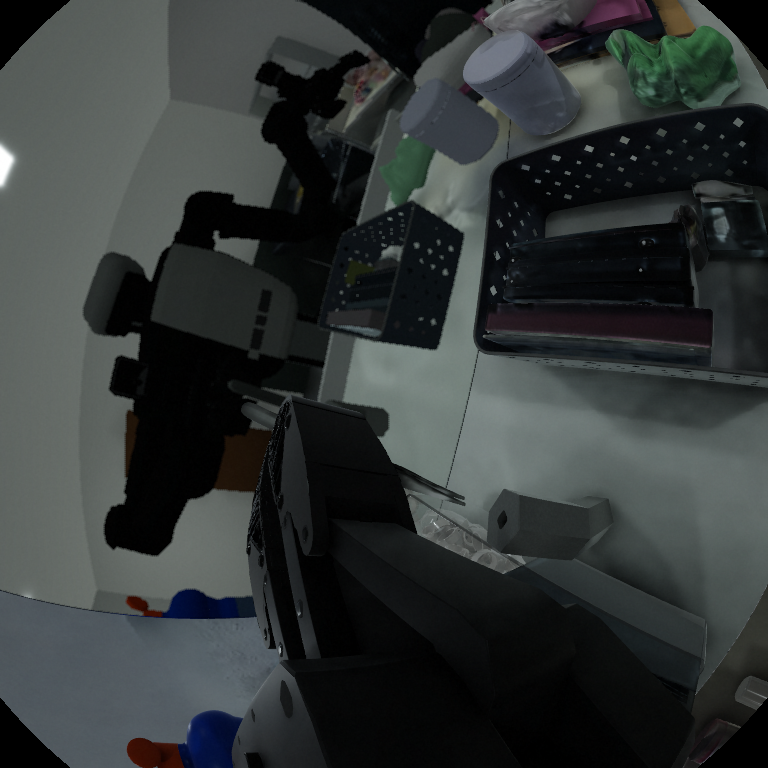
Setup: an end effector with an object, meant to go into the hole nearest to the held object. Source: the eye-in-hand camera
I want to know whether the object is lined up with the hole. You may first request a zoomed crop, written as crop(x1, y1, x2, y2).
crop(390, 450, 520, 580)
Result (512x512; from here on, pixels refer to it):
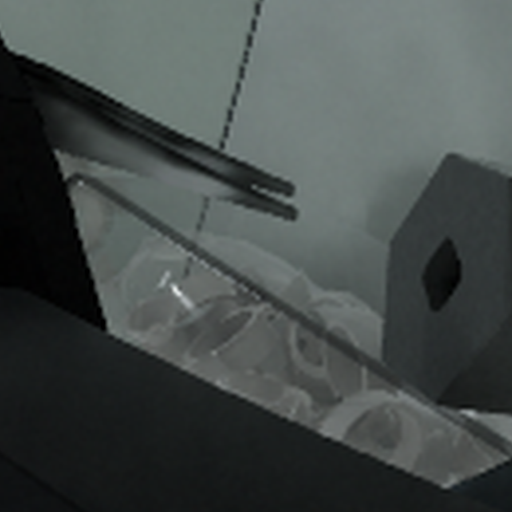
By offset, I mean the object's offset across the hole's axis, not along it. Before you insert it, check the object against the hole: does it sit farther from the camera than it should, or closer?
Farther
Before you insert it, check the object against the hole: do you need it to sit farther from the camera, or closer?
Closer
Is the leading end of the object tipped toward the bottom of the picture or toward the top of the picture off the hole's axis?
Down
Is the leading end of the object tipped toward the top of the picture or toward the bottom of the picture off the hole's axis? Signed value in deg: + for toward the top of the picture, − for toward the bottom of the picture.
-7
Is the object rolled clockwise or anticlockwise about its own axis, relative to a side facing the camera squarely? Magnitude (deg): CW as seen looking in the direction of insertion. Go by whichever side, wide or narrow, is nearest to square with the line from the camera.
Can't tell exactly from this view: somewhere between 49 deg clockwise and 13 deg clockwise. A closer look or another angle would help.
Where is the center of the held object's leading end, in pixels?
(294, 202)
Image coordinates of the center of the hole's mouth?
(442, 275)
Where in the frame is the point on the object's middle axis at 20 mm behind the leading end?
(157, 151)
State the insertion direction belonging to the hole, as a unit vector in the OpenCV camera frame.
[0.95, 0.29, 0.08]
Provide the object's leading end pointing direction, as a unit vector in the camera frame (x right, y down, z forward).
[0.91, 0.40, 0.05]
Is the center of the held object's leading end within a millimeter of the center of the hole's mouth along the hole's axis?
No
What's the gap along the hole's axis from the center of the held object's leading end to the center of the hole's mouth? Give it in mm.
19.1 mm
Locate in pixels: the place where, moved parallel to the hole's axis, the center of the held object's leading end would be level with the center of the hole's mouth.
(420, 229)
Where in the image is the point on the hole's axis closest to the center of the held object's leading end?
(310, 249)
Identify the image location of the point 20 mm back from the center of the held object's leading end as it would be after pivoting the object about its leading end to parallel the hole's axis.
(151, 169)
